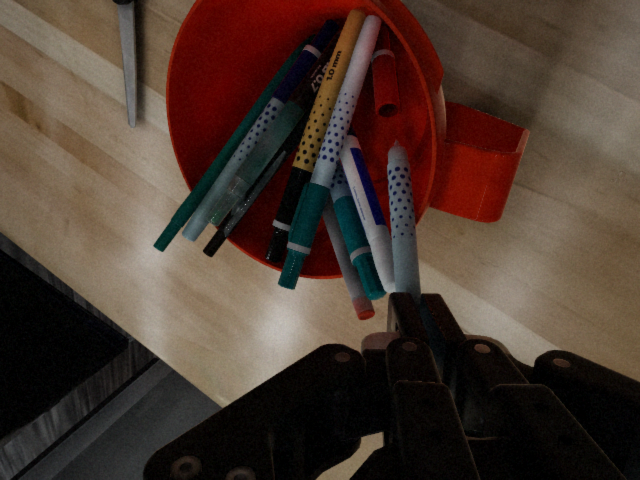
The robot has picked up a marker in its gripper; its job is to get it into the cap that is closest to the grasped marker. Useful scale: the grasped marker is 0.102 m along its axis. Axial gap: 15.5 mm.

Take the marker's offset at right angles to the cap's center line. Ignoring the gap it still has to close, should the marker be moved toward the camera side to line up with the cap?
Yes
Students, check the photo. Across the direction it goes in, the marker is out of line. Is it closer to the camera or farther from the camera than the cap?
Farther
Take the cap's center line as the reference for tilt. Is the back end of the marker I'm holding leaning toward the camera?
Yes.
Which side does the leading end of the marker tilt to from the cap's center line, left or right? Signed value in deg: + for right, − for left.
+1
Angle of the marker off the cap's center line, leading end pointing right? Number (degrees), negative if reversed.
+1
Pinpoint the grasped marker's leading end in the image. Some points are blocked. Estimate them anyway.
(396, 140)
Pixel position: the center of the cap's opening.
(388, 110)
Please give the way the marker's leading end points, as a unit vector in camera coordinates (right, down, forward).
[0.02, -0.88, 0.48]
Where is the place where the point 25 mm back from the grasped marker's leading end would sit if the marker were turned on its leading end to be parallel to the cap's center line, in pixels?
(401, 186)
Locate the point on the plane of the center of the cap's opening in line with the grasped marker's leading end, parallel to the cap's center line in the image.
(393, 113)
